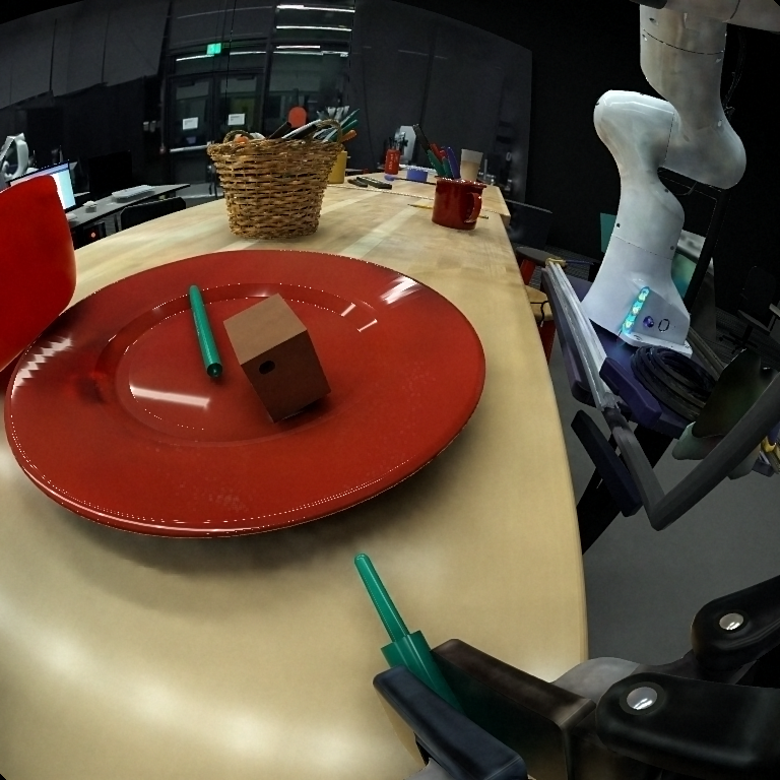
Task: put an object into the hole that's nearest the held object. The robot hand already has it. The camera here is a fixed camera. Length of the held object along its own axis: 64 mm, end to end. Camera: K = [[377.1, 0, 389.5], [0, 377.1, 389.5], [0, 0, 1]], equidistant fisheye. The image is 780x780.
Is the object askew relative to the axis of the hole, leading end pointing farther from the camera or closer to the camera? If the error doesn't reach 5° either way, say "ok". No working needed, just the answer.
closer

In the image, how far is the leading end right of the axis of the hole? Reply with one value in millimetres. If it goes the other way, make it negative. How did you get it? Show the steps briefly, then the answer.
Leading end at (359, 555), hole at (267, 367)
Gap along the axis ≈ 83.9 mm
Pushed straight in, it lands at (258, 371)
Its miss has a component of 9.5 px left
Scale that way ≈ 2.57 px/mm
Offset = 9.5 / 2.57 = 3.7 mm
Final answer: -3.7
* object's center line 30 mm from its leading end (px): (416, 665)
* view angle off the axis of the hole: 35°
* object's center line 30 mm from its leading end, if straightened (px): (428, 659)
